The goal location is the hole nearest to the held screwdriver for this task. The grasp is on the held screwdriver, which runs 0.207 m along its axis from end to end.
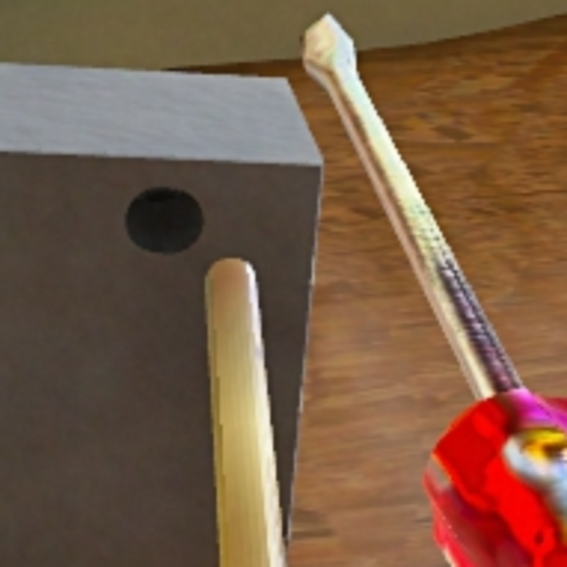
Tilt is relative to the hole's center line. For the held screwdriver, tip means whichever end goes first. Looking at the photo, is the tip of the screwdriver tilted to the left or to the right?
To the right.
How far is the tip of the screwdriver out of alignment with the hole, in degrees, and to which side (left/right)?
7 degrees, right
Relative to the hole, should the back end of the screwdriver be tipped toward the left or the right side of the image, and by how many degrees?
Toward the right side, 7 degrees
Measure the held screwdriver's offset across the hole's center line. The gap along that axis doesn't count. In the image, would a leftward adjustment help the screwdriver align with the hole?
Yes
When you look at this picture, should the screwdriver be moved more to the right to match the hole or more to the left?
left
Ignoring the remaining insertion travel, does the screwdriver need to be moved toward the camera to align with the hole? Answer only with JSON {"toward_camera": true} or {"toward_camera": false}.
{"toward_camera": false}
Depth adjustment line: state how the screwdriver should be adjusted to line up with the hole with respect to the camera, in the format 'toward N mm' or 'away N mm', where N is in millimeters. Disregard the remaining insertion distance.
away 2 mm
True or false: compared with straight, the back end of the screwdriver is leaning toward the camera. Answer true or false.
false
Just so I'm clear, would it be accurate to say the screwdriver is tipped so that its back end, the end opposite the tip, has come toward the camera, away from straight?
No
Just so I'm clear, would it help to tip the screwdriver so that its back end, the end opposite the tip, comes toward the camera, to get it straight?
Yes
